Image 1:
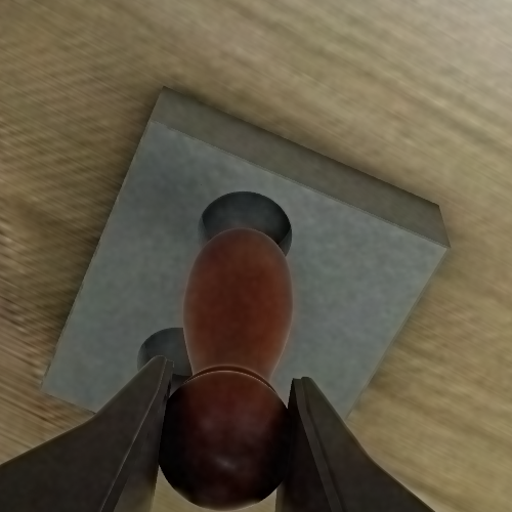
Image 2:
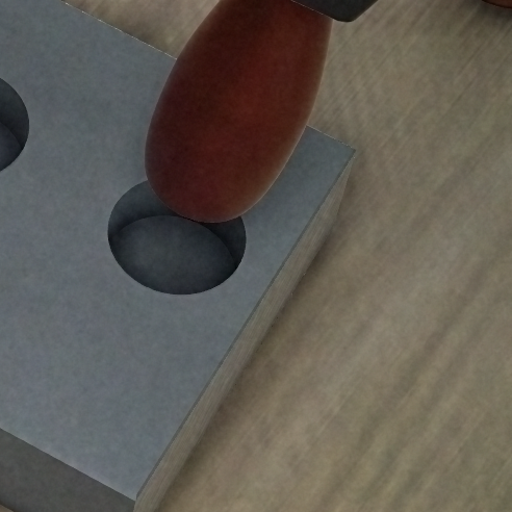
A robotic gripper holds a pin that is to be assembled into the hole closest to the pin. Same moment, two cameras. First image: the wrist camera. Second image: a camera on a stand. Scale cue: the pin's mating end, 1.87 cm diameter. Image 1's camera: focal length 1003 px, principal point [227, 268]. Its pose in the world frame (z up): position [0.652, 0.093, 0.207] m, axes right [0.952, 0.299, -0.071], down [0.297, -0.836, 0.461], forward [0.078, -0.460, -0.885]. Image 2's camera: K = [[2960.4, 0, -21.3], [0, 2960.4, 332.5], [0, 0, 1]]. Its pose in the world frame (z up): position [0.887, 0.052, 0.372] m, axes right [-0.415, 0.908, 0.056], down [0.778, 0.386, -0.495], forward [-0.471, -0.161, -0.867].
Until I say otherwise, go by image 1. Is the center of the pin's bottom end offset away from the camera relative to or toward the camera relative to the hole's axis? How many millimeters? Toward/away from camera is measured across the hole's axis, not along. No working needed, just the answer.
Toward, 2 mm

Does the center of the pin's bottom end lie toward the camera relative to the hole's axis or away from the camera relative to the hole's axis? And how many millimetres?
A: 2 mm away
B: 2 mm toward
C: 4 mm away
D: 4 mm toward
B

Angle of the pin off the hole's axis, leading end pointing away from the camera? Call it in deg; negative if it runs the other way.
7

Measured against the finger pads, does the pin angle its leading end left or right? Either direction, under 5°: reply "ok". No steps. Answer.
ok

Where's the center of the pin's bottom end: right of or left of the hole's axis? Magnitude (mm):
0 mm
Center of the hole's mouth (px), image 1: [244, 235]
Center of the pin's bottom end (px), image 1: [242, 268]
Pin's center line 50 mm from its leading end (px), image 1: [229, 389]
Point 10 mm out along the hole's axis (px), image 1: [241, 257]
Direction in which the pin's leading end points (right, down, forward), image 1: [0.05, -0.34, 0.94]
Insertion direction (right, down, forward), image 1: [0.07, -0.46, 0.88]
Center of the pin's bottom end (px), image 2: [202, 171]
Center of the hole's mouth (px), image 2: [176, 234]
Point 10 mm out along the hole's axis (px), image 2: [185, 196]
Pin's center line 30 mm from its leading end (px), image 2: [261, 51]
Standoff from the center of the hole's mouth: 17 mm
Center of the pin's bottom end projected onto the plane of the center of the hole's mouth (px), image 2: [187, 239]
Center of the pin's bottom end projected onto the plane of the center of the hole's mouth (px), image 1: [247, 228]

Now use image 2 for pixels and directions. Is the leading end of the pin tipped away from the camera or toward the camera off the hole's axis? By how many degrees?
Away, 1°
